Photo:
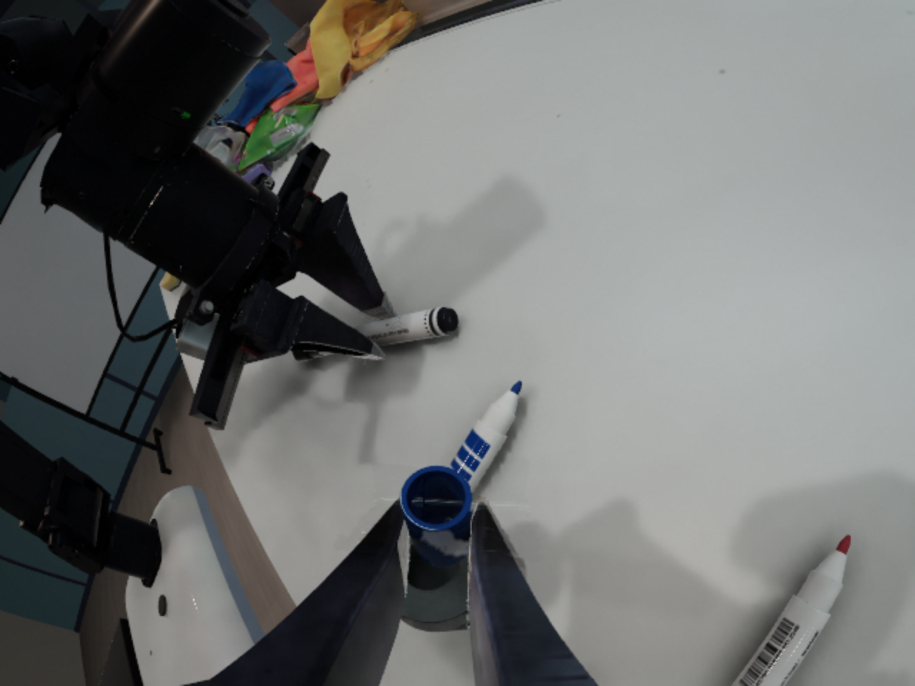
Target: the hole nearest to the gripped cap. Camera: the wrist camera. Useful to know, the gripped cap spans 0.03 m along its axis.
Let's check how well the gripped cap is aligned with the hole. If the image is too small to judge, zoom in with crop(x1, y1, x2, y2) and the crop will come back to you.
crop(340, 450, 530, 640)
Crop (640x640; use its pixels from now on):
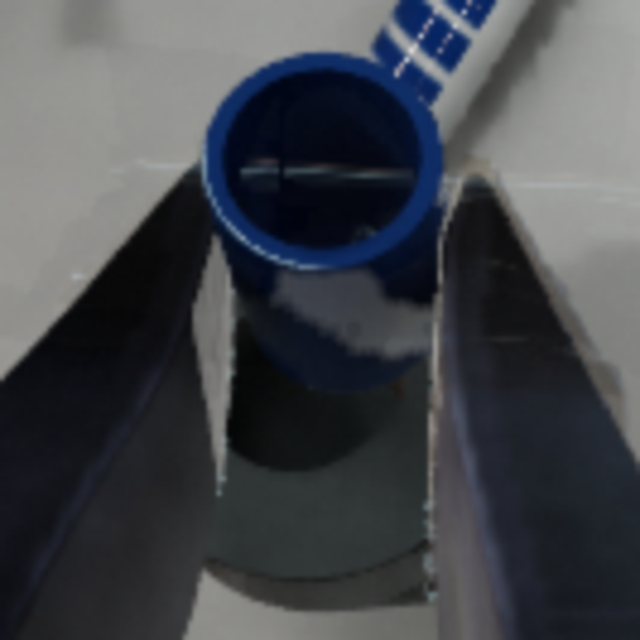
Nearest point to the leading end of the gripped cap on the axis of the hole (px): (284, 323)
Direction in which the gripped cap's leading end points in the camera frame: [0.02, 0.68, 0.74]
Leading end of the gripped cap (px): (355, 306)
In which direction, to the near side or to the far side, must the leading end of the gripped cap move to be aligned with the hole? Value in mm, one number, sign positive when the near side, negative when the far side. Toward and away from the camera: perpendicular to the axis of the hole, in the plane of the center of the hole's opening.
0.3
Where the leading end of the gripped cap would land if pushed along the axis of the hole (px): (364, 370)
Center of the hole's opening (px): (303, 385)
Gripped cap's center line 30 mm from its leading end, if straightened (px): (335, 161)
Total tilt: 0°
